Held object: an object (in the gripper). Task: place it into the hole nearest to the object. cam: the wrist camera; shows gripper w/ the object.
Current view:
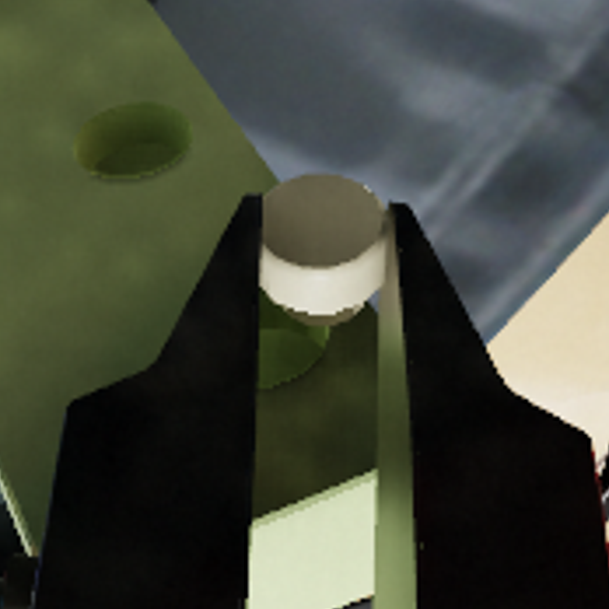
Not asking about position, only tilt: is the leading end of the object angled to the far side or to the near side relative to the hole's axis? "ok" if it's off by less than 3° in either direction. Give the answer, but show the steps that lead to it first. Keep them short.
Leading end at (322, 291)
10 mm back along its center line: (319, 219)
If it were straight, that would be at (311, 208)
The difference has a component of 11.5 px to the near side
At about 7.72 px/mm, that's 11.5 / 7.72 = 1.5 mm
Its rear end leans asin(1.5 / 10) = 9° that way, so its leading end points to the far side
Answer: far side

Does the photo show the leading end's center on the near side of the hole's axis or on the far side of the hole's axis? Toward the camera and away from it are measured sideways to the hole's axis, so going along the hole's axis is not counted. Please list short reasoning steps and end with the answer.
Leading end at (322, 291), hole at (256, 335)
Gap along the axis ≈ 5.6 mm
Pushed straight in, it lands at (328, 334)
Its miss has a component of 9.2 px to the near side
Scale that way ≈ 7.68 px/mm
Offset = 9.2 / 7.68 = 1.2 mm
Answer: near side
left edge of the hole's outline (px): (183, 345)
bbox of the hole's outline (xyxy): [184, 285, 328, 388]
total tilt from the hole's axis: 9°
